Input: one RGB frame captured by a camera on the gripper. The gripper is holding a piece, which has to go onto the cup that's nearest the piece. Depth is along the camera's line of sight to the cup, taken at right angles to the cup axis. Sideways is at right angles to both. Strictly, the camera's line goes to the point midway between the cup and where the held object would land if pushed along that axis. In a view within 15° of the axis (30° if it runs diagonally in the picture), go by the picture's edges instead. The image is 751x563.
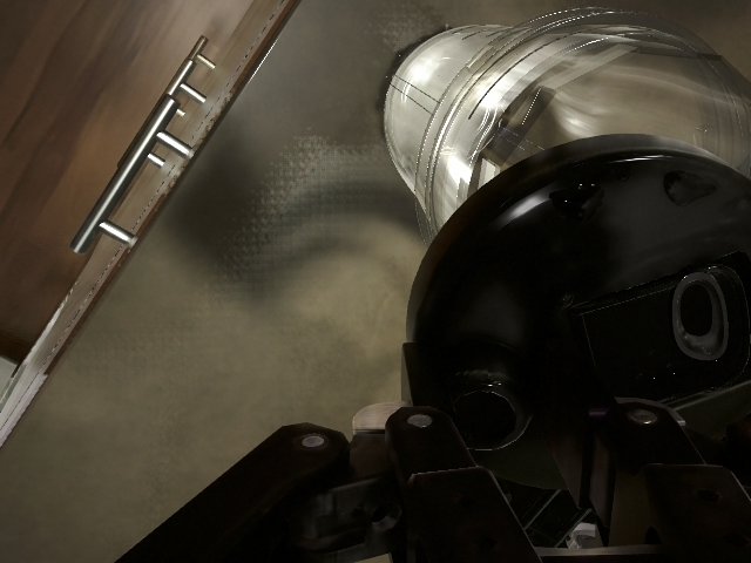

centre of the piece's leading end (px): [592, 317]
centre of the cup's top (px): [639, 218]
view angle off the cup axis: 35 degrees
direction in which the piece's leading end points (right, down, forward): [-0.07, -0.46, 0.88]
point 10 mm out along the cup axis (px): [659, 230]
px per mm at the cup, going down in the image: 3.9
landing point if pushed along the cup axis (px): [569, 295]
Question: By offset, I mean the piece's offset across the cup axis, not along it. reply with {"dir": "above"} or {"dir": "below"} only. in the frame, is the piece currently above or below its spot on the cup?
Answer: {"dir": "below"}
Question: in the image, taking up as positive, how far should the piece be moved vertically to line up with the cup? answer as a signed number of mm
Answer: +27.8 mm
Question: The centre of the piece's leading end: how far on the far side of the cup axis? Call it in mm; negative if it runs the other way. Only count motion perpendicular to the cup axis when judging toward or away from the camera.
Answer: -1.7
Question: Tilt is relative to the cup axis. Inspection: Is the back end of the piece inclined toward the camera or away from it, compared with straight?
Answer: The back end is inclined 2° toward the camera.
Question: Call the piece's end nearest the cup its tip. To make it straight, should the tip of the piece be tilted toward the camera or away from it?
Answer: The tip should be tilted 2° toward the camera.
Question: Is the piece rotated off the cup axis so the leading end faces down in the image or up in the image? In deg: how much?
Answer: up, 7 degrees
